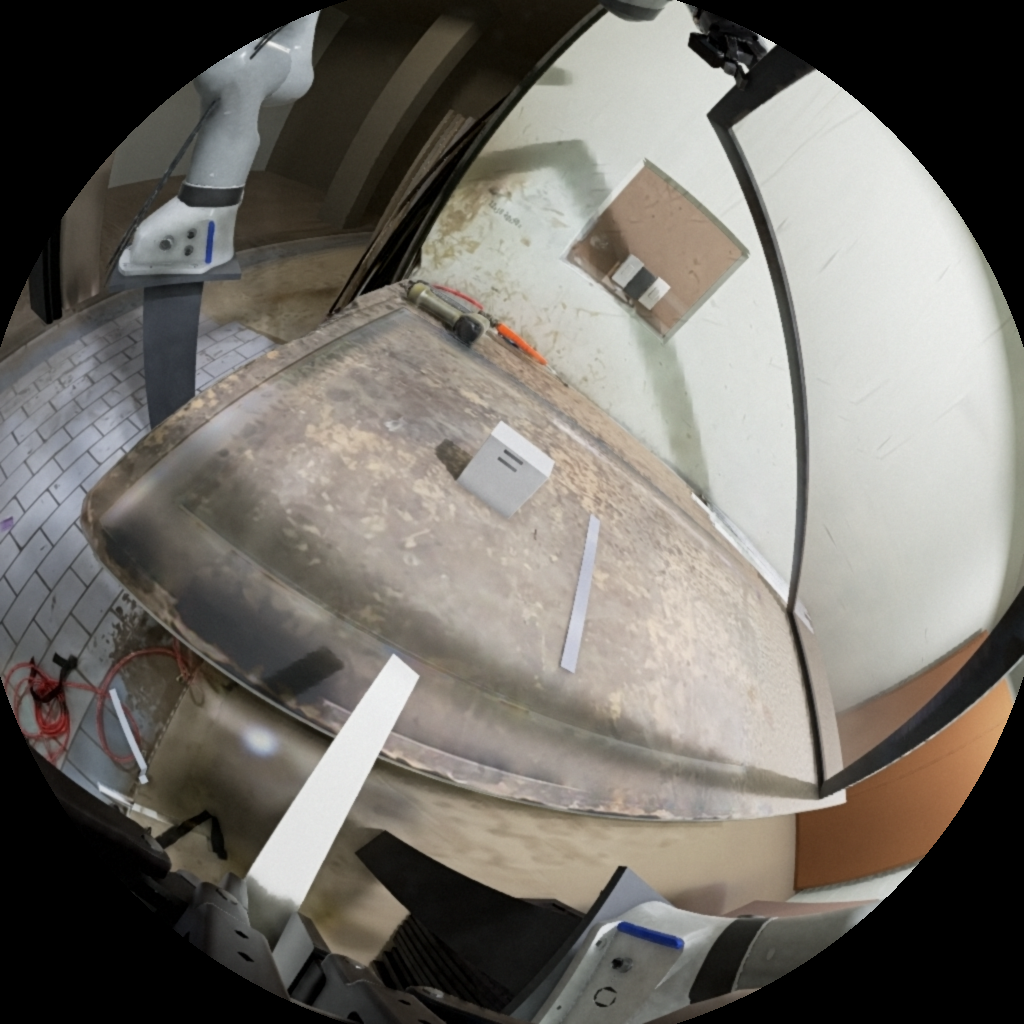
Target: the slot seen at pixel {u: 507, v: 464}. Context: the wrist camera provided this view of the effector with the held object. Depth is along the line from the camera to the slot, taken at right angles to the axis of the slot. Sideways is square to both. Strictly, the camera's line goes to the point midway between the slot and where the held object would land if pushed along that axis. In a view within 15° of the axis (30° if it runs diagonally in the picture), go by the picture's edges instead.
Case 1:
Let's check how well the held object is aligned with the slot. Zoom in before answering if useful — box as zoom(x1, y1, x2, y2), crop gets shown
zoom(210, 330, 650, 770)
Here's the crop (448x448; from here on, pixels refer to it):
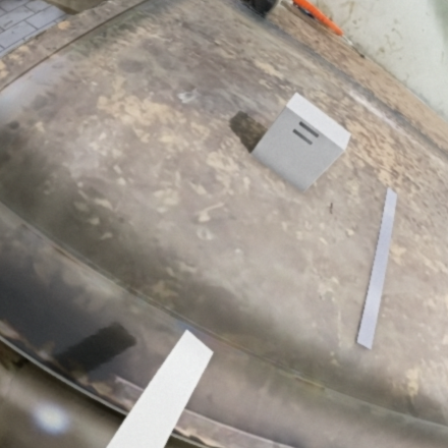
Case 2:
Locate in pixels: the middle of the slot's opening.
[302, 137]
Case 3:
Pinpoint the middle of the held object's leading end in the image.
[199, 341]
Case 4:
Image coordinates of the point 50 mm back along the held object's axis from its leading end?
[168, 394]
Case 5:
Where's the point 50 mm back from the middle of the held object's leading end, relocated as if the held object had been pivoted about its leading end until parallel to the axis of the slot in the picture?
[162, 413]
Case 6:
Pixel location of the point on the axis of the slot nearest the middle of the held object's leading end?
[187, 343]
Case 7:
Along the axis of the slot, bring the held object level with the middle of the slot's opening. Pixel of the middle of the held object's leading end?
[312, 130]
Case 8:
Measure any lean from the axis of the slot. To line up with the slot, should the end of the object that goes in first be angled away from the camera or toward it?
toward
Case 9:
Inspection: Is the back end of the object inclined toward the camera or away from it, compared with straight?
The back end is inclined 30.2° toward the camera.
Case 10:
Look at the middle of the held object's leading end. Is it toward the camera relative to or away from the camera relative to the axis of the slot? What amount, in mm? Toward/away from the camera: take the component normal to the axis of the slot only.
toward, 13 mm
